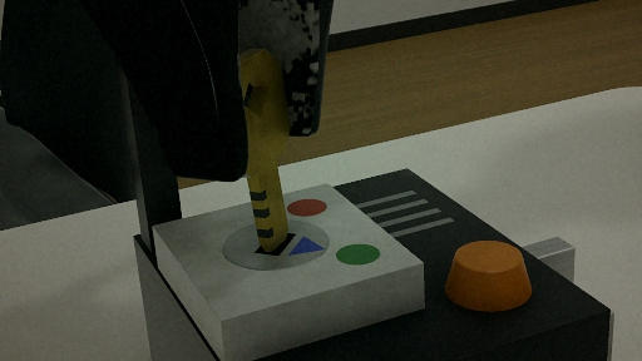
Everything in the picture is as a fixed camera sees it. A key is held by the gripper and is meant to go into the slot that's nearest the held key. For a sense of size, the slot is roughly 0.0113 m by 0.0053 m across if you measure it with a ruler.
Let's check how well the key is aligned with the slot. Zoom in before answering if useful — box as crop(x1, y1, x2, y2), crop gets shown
crop(150, 100, 360, 310)
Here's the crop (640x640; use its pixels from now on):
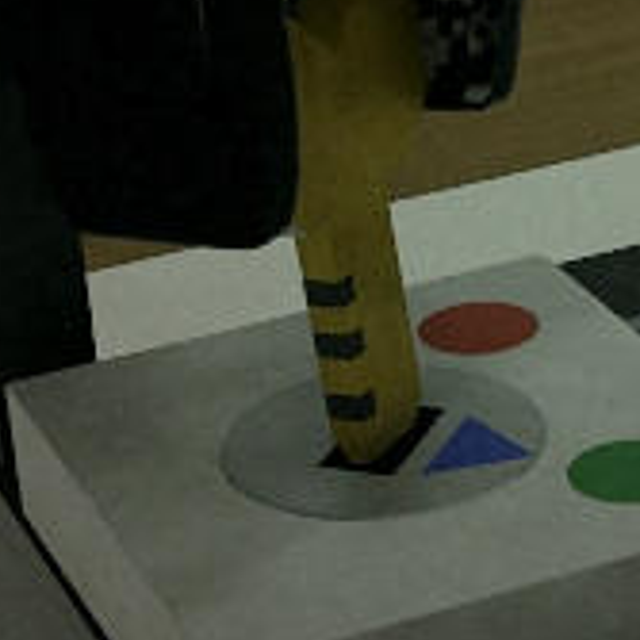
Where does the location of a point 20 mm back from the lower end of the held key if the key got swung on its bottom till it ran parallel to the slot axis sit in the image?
(365, 242)
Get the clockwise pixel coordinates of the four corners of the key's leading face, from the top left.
(343, 466), (393, 421), (421, 424), (371, 469)
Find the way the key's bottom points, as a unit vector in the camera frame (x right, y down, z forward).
[0.15, 0.91, 0.38]
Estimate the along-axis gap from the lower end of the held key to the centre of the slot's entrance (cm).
0.04
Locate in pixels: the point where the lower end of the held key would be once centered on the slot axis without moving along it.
(382, 433)
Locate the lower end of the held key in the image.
(382, 445)
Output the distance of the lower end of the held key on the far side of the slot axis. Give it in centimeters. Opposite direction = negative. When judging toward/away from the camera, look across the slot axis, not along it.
-0.22
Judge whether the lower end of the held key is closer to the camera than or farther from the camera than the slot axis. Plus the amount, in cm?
0.22 cm closer
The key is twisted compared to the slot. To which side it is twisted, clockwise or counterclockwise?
Clockwise
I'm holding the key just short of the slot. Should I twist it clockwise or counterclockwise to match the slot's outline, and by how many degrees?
Counterclockwise, 8 degrees.
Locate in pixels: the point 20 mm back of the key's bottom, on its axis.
(346, 242)
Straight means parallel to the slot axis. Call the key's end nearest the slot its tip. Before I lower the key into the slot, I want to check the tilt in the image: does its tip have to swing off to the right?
No
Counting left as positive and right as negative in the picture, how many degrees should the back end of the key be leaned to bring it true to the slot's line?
-5°
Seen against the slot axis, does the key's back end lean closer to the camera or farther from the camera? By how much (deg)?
2° farther
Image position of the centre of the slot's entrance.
(383, 437)
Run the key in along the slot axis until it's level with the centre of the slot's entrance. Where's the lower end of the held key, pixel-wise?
(383, 449)
